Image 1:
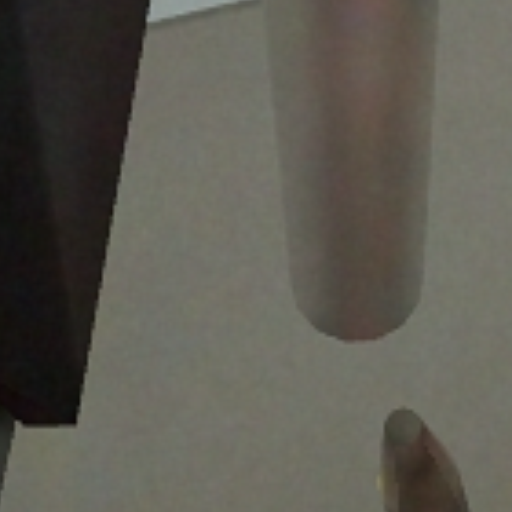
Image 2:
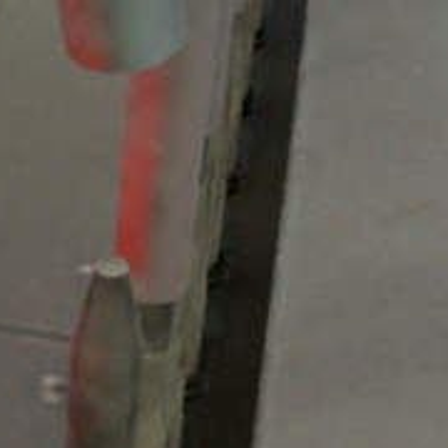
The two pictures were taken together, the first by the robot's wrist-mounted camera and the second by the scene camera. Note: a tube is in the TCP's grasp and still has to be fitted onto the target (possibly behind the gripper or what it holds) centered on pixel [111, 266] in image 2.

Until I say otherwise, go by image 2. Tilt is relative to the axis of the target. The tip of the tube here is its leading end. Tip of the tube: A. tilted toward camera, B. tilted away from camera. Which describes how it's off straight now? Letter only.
B
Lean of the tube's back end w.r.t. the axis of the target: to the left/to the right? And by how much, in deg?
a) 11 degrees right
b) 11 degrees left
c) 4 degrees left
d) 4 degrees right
b
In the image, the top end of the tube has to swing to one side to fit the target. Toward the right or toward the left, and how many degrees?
Toward the right, 11°
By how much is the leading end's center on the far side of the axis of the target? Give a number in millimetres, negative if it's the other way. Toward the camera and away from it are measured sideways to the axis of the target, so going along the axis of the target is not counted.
0.0
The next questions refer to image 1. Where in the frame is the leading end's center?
(356, 275)
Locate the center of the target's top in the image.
(402, 426)
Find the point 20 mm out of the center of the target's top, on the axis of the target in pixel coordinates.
(371, 322)
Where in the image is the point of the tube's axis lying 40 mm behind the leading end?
(352, 42)
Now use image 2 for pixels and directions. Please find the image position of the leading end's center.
(125, 37)
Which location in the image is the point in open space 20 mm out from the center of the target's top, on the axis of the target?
(121, 109)
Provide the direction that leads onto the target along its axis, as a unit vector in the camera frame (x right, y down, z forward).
[-0.12, 0.71, 0.69]
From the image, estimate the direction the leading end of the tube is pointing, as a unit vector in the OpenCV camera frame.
[0.07, 0.63, 0.77]
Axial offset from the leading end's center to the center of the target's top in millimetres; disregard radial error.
28.0 mm
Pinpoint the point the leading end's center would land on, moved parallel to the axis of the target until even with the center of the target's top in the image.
(111, 266)
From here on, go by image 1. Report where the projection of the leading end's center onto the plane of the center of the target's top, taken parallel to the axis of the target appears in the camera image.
(402, 427)
